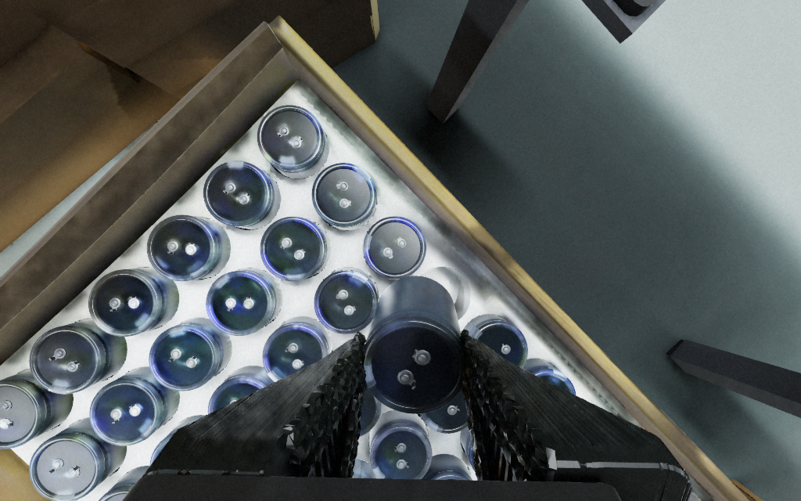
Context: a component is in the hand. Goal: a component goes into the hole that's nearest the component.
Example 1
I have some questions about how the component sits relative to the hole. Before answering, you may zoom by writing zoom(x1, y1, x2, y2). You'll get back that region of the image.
zoom(290, 150, 540, 400)
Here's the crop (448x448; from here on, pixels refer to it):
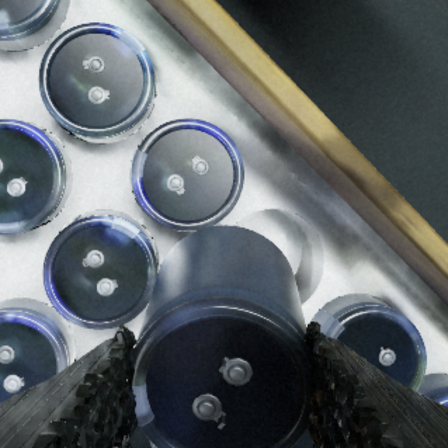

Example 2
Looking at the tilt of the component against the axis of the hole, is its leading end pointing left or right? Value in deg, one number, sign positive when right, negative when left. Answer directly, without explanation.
8

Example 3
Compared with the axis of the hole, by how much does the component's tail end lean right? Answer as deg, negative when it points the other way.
-8

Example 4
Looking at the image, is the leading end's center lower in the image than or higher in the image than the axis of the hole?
Higher

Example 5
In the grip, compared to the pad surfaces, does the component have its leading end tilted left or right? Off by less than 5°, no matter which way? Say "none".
none

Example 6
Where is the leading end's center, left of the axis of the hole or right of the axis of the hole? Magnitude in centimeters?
Left, 2.54 cm

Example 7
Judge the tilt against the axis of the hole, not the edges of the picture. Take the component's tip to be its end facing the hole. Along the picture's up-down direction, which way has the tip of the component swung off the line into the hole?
Upward

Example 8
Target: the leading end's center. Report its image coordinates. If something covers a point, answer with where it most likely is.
[225, 290]

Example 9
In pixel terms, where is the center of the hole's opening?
[272, 262]

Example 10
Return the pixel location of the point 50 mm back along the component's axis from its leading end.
[221, 392]

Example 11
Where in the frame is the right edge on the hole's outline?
[324, 261]

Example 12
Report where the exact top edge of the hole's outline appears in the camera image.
[272, 208]

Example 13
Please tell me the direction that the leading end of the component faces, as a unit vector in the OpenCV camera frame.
[0.06, -0.24, 0.97]

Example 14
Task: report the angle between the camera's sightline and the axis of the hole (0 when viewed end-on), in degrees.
14°

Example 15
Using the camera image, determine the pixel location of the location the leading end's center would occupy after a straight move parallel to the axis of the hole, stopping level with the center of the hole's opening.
[204, 260]
